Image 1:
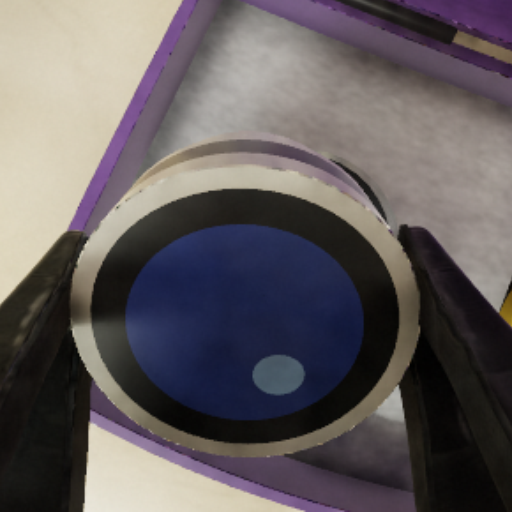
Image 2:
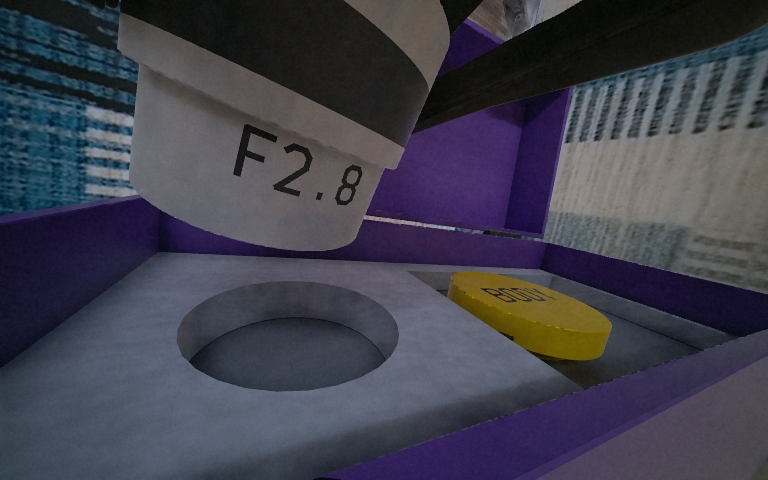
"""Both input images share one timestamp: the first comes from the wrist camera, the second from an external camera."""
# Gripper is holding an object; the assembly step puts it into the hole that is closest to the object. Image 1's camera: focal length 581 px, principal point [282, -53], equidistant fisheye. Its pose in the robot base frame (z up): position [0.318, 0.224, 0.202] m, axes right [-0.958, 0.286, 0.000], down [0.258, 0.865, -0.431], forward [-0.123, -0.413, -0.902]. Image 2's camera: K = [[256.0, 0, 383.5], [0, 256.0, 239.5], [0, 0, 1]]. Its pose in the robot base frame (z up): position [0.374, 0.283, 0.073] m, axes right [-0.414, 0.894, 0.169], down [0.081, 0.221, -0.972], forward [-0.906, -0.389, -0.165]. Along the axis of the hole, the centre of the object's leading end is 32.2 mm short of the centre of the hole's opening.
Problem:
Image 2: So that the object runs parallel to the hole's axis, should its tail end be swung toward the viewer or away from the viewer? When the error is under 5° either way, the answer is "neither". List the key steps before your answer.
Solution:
If it were straight, the object would be seen about 85° from end-on
It's seen about 71° from end-on
Its tail end leans 85 - 71 = 14° toward the viewer, so its leading end points away from the viewer
Answer: away
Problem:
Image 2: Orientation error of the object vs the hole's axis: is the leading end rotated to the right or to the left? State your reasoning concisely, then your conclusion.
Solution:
Leading end at [265, 201]
30 mm back along its center line: [300, 74]
If it were straight, that would be at [277, 72]
The difference has a component of 25.9 px to the right
At about 4.95 px/mm, that's 25.9 / 4.95 = 5.2 mm
Its tail end leans asin(5.2 / 30) = 10° that way, so its leading end points to the left
Answer: left
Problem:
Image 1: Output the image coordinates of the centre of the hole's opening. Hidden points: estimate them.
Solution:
[297, 247]
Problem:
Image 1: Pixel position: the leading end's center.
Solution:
[248, 234]
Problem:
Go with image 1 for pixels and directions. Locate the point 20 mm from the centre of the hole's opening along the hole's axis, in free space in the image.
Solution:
[299, 253]
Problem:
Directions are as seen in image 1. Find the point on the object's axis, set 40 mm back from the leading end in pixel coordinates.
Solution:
[245, 313]
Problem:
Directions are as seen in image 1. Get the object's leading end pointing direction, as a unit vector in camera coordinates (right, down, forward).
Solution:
[-0.04, 0.16, 0.99]
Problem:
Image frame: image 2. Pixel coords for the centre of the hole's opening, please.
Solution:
[302, 316]
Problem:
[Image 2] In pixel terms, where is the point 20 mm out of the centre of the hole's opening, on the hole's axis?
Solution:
[310, 251]
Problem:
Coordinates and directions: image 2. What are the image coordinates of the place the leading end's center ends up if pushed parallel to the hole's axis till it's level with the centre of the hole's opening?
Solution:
[254, 318]
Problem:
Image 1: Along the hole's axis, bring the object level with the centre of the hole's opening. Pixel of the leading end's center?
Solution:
[255, 229]
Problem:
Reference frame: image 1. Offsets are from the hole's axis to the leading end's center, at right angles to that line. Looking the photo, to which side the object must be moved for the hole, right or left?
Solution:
Right
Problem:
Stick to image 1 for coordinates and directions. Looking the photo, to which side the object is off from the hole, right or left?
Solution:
Left
